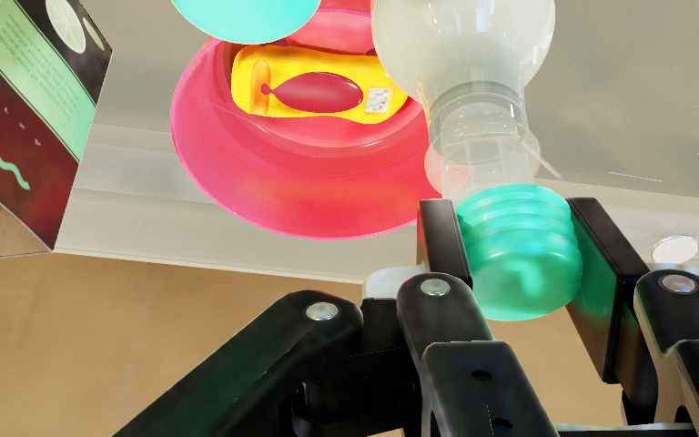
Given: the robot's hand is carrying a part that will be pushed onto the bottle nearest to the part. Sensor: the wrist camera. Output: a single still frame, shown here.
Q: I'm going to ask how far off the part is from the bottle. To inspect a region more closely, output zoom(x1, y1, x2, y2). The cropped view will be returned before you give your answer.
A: zoom(400, 90, 660, 350)
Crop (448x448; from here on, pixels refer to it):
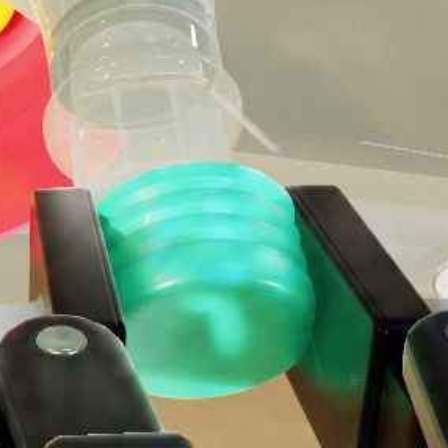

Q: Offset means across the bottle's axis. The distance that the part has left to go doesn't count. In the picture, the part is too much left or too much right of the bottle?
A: Too much right

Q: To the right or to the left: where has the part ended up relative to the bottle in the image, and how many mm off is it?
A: To the right, 3.4 mm
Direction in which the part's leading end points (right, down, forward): [-0.01, -0.78, 0.63]

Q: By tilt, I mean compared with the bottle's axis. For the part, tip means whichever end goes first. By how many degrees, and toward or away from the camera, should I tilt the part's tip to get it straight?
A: 2 degrees, away from the camera.

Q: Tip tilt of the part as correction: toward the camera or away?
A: As correction, the tip should be tilted 2° away from the camera.
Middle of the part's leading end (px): [186, 228]
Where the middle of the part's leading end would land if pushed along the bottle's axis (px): [184, 213]
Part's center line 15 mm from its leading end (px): [203, 331]
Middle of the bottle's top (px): [155, 215]
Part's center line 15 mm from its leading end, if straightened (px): [203, 327]
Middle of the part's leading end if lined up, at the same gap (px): [157, 229]
